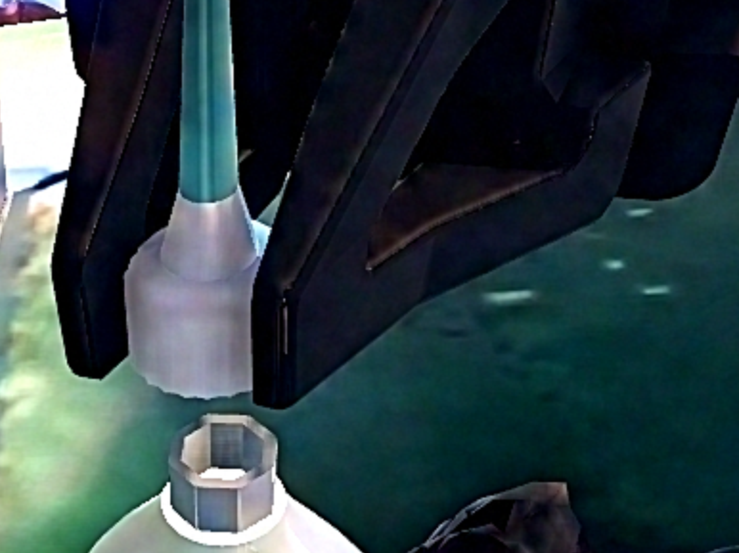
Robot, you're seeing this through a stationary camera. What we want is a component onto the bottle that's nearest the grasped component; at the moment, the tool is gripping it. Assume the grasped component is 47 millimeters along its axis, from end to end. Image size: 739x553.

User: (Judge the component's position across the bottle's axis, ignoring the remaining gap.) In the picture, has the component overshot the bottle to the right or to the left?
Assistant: It has overshot to the left.
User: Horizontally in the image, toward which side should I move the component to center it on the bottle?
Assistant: The right.
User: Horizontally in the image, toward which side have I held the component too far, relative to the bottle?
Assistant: The left.
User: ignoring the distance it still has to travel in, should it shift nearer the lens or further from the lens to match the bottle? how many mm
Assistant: further from the lens, 2.4 mm
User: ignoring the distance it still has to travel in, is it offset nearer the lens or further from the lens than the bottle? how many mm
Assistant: nearer the lens, 2.4 mm
